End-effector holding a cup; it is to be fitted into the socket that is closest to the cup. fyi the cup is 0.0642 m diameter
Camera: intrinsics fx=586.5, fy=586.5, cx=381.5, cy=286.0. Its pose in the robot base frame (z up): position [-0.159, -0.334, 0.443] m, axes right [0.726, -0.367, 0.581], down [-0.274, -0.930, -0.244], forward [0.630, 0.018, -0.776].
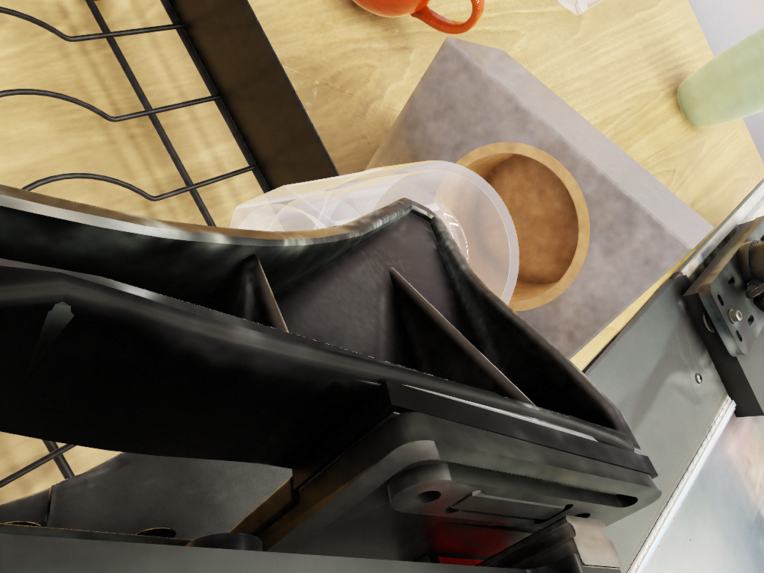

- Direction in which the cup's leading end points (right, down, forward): [0.58, -0.13, 0.80]
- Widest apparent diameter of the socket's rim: 149 px
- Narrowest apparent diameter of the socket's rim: 138 px
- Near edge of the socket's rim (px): [574, 205]

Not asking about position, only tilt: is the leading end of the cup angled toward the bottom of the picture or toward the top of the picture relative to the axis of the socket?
Down

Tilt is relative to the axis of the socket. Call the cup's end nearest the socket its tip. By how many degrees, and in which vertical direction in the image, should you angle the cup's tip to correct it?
4° up

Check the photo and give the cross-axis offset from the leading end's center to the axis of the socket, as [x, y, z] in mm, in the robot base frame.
[-0.6, 1.0, -2.6]
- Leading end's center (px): [431, 255]
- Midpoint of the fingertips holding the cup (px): [327, 272]
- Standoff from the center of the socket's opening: 0.0664 m

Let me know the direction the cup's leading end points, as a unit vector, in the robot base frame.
[0.97, -0.07, -0.25]

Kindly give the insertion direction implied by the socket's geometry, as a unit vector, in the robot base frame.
[0.98, 0.00, -0.22]
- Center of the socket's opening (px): [503, 229]

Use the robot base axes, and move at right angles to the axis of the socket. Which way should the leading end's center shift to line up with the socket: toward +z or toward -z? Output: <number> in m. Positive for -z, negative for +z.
0.0026

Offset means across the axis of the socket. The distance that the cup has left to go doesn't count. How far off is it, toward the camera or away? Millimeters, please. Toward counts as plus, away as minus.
+2.7 mm

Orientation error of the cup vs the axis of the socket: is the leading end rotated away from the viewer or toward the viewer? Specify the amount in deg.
1 deg away
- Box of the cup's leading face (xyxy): [359, 161, 519, 346]
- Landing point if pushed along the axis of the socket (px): [509, 229]
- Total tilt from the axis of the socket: 5 deg
